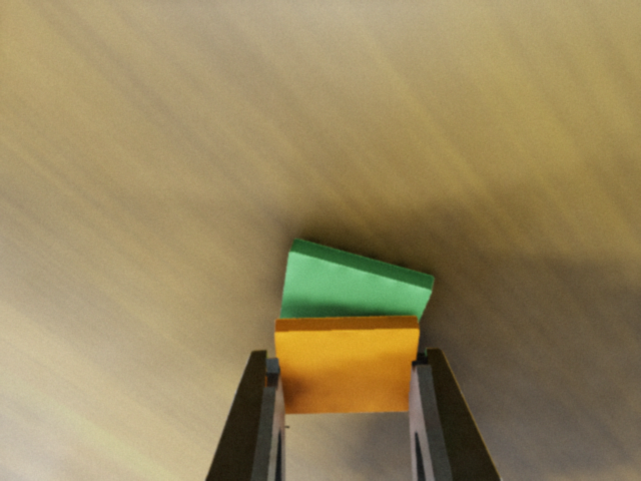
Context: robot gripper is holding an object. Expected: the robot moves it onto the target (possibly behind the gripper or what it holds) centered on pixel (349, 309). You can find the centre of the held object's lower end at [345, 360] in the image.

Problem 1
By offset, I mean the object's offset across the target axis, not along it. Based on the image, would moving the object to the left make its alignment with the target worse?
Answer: No

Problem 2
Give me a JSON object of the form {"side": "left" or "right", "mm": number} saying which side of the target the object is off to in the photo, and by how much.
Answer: {"side": "right", "mm": 1.6}

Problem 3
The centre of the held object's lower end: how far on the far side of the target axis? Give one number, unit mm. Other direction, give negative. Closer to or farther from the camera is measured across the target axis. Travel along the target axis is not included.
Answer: 8.1

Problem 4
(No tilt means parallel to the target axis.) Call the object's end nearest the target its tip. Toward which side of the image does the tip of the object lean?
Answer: Left

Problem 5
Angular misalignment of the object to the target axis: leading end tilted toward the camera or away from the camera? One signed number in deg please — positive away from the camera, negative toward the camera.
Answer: 10.2

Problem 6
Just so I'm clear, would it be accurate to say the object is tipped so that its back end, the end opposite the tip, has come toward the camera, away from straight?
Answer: Yes

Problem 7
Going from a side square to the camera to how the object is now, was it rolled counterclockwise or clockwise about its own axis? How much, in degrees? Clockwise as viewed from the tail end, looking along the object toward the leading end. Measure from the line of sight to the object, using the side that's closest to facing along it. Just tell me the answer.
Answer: 2.9 deg clockwise

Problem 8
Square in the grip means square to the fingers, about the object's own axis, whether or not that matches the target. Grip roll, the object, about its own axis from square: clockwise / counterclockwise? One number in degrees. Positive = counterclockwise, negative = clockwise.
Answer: -1.5

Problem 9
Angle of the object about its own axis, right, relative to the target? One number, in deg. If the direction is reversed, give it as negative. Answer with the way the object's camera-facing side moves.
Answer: -8.2

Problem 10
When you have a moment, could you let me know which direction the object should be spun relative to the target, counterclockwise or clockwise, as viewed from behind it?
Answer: Clockwise

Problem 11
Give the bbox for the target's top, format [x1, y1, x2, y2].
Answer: [277, 251, 433, 360]

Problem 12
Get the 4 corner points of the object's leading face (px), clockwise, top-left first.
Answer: [274, 318], [418, 314], [407, 397], [280, 400]

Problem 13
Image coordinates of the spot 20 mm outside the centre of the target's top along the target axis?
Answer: [322, 410]

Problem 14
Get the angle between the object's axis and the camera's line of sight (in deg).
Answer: 53.1

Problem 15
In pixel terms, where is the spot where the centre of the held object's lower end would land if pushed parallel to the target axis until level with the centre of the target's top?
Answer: [352, 334]
